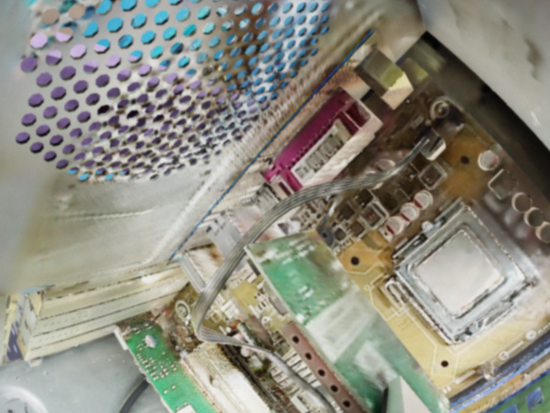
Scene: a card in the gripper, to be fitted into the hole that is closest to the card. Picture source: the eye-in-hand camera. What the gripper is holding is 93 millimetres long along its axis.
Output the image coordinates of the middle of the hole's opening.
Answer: [141, 122]
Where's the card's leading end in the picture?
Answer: [277, 242]
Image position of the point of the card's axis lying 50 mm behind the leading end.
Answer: [363, 358]
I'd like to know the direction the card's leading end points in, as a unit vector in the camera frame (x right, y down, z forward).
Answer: [-0.58, -0.75, 0.32]
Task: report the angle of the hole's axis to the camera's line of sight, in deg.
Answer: 50°
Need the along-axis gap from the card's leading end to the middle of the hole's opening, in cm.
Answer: 6.26 cm
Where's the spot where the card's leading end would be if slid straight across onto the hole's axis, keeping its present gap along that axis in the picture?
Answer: [232, 263]
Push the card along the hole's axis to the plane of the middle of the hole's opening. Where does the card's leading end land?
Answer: [187, 121]
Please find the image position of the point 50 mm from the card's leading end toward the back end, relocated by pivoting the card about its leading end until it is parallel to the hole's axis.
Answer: [369, 353]
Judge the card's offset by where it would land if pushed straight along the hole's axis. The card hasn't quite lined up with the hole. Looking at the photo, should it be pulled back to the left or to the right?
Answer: It should be pulled back to the left.
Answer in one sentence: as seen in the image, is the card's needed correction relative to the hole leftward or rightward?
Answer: Its needed correction is leftward.
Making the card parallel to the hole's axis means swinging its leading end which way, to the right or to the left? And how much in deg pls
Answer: left, 3°
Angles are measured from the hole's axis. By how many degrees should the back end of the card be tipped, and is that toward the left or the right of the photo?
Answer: 3°, toward the right.
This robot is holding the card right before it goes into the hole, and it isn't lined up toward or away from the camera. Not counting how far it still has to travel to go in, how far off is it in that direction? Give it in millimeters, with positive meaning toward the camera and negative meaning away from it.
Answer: -16.5 mm
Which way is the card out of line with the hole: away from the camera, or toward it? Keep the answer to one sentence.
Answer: It is out of line away from the camera.
